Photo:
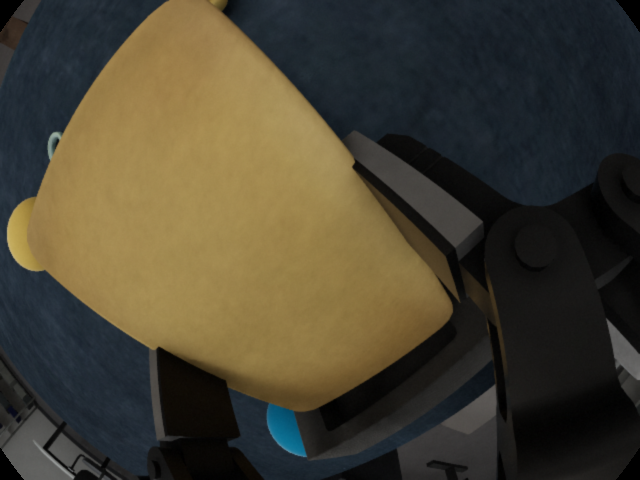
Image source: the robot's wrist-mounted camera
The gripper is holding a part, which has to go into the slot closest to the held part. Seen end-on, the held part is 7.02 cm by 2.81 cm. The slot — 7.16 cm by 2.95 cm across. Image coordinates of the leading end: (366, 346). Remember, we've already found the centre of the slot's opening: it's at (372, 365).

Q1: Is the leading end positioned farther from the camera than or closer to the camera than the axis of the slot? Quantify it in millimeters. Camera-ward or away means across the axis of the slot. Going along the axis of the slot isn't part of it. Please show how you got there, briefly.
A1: Leading end at (366, 346), slot at (372, 365)
Gap along the axis ≈ 8.6 mm
Pushed straight in, it lands at (379, 349)
Its miss has a component of 3.0 px closer to the camera
Scale that way ≈ 1.92 px/mm
Offset = 3.0 / 1.92 = 1.6 mm
=> 1.6 mm closer

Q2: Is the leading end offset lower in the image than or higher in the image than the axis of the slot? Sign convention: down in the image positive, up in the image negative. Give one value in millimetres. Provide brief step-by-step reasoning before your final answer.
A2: Leading end at (366, 346), slot at (372, 365)
Gap along the axis ≈ 8.6 mm
Pushed straight in, it lands at (379, 349)
Its miss has a component of 16.3 px up in the image
Scale that way ≈ 2.39 px/mm
Offset = 16.3 / 2.39 = 6.8 mm
=> -6.8

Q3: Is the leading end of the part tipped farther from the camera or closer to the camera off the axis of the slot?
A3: farther

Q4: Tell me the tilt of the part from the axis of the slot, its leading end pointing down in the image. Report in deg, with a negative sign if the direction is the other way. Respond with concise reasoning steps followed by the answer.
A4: Leading end at (366, 346)
50 mm back along its center line: (270, 278)
If it were straight, that would be at (250, 310)
The difference has a component of 36.0 px up in the image
At about 3.61 px/mm, that's 36.0 / 3.61 = 10.0 mm
Its rear end leans asin(10.0 / 50) = 12° that way, so its leading end points down in the image
=> 12

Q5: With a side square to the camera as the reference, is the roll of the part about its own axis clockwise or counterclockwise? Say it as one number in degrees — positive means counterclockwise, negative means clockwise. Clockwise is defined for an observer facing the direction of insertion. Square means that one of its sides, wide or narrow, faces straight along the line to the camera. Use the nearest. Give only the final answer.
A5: -25
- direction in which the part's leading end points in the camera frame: [0.62, 0.61, 0.49]
